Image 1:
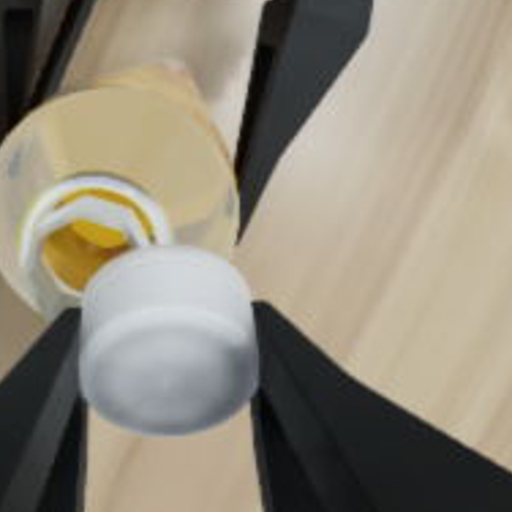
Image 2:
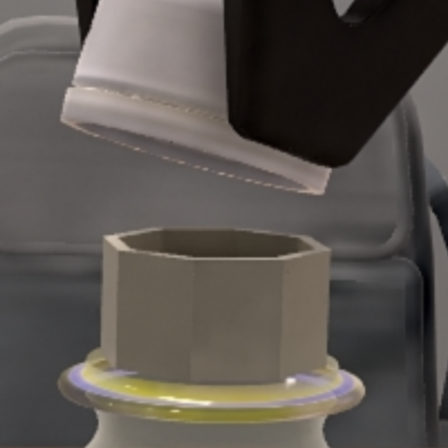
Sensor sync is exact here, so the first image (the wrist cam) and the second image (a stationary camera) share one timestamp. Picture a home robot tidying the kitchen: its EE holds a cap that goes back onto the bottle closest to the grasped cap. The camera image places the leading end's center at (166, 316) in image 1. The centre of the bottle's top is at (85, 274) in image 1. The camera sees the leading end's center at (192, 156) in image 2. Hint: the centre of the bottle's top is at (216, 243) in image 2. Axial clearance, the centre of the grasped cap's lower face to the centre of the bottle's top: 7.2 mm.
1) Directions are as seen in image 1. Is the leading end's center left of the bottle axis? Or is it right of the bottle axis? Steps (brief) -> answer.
Leading end at (166, 316), bottle at (85, 274)
Gap along the axis ≈ 7.2 mm
Pushed straight on, it lands at (167, 301)
Its miss has a component of 85.7 px right
Scale that way ≈ 5.54 px/mm
Offset = 85.7 / 5.54 = 15.5 mm
Answer: Right
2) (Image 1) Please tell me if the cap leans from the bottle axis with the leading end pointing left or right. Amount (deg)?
6 degrees left
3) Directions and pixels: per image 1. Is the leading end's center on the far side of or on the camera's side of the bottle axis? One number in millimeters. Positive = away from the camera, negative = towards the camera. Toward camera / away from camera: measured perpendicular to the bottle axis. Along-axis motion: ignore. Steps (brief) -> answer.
Image 1: leading end at (166, 316), bottle at (85, 274)
Image 2: leading end at (192, 156), bottle at (216, 243)
Let g be the gap along the axis, d the offset away from image 1's camera, and s the offset to the right in image 1
s ≈ 15.5 mm
In image 1 it looks 1.7 mm out along the axis: 0.35 g + 0.92 d - 0.17 s = 1.7
In image 2 it looks 9.4 mm out along the axis: 0.99 g + 0.05 d + 0.14 s = 9.4
Solving: g = 7.2 mm, d = 2.0 mm
Answer: 2.0
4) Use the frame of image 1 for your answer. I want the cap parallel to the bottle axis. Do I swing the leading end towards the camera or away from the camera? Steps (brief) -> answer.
Leading end at (166, 316)
10 mm back along its center line: (168, 356)
If it were straight, that would be at (165, 340)
The difference has a component of 16.2 px away from the camera
At about 5.68 px/mm, that's 16.2 / 5.68 = 2.9 mm
Its back end leans asin(2.9 / 10) = 17° that way, so its leading end points towards the camera
Answer: Away
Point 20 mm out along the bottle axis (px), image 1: (69, 316)
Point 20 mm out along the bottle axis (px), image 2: (221, 51)
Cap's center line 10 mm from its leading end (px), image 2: (216, 69)
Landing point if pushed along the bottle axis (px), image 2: (190, 221)
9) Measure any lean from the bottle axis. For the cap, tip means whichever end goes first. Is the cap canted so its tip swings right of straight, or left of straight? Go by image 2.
Left
